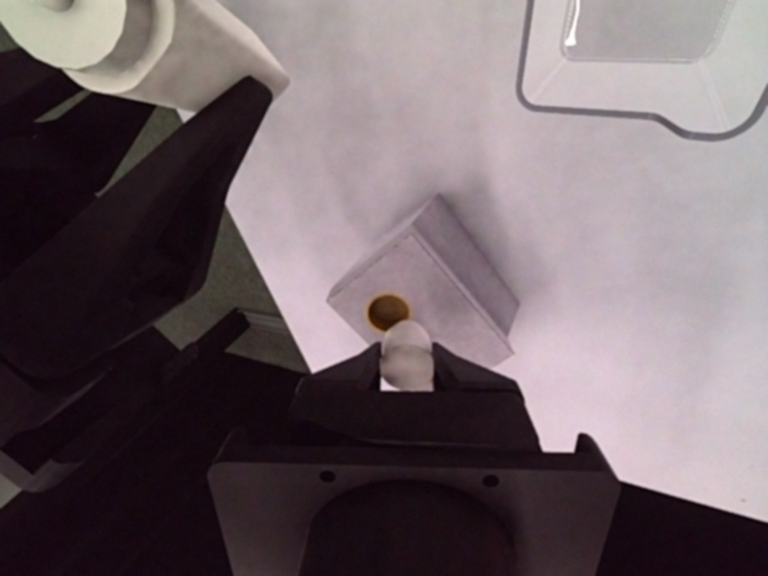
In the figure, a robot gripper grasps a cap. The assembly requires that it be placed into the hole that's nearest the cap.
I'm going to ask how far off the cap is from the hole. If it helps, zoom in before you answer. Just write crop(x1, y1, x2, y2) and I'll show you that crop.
crop(330, 300, 450, 420)
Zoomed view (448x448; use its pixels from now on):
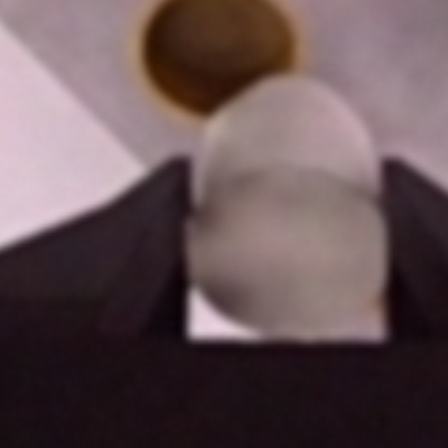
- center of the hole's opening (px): (218, 51)
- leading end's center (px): (287, 150)
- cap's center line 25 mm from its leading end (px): (287, 249)
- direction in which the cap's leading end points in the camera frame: [0.05, -0.39, 0.92]
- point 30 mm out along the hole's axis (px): (209, 150)
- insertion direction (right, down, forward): [0.05, -0.40, 0.91]
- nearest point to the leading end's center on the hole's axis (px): (211, 128)
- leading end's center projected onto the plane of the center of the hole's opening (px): (286, 71)
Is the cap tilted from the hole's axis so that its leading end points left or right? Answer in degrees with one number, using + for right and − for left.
0.1
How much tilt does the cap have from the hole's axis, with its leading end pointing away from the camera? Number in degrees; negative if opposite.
0.7
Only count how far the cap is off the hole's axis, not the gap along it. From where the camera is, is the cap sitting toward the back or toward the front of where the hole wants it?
back
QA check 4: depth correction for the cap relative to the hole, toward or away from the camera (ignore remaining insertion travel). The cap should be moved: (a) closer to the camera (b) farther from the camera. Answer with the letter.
a
